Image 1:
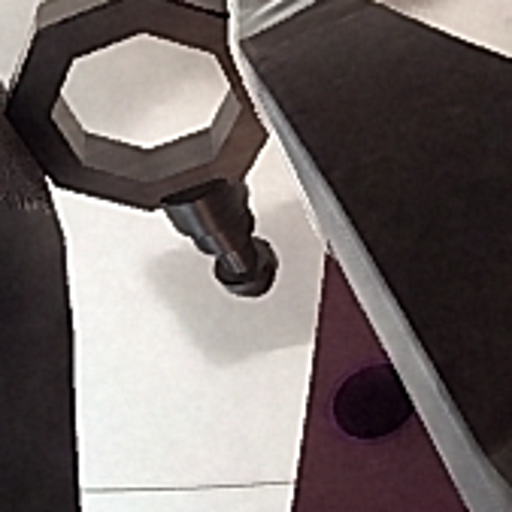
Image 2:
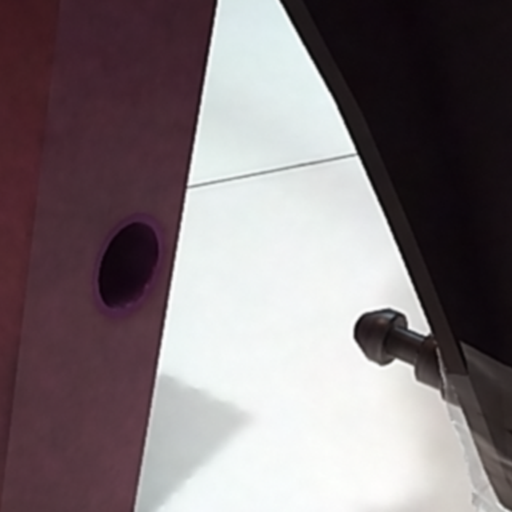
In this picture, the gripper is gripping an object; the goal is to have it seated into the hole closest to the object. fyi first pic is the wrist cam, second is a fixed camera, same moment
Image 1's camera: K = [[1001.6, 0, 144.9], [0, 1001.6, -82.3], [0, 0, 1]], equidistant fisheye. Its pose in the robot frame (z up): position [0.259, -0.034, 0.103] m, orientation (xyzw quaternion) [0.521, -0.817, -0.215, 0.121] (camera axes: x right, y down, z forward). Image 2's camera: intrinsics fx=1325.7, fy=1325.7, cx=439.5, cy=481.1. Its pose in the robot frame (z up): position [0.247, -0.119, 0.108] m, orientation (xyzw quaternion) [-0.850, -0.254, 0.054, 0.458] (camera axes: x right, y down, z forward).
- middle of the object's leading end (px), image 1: x=258, y=286
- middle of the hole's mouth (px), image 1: x=375, y=400
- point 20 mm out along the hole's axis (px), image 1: x=320, y=305
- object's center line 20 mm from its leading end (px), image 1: x=175, y=146
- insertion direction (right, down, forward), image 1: [0.43, 0.80, 0.42]
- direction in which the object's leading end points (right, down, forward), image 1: [0.41, 0.81, 0.42]
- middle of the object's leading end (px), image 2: x=359, y=326
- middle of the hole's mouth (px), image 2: x=129, y=266
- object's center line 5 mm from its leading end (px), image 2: x=399, y=342
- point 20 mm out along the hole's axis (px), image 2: x=278, y=328
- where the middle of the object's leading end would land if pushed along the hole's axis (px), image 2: x=152, y=242
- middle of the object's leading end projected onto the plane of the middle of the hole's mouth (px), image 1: x=343, y=420
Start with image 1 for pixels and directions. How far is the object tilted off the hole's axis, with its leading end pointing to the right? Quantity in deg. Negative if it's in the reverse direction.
-0.8
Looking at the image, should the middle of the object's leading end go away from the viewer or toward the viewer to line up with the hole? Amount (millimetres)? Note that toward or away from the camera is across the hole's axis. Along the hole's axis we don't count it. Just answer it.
0.2 mm away
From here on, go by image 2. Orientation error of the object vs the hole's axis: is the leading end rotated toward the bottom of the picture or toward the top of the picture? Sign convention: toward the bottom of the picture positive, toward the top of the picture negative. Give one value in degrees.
-0.5
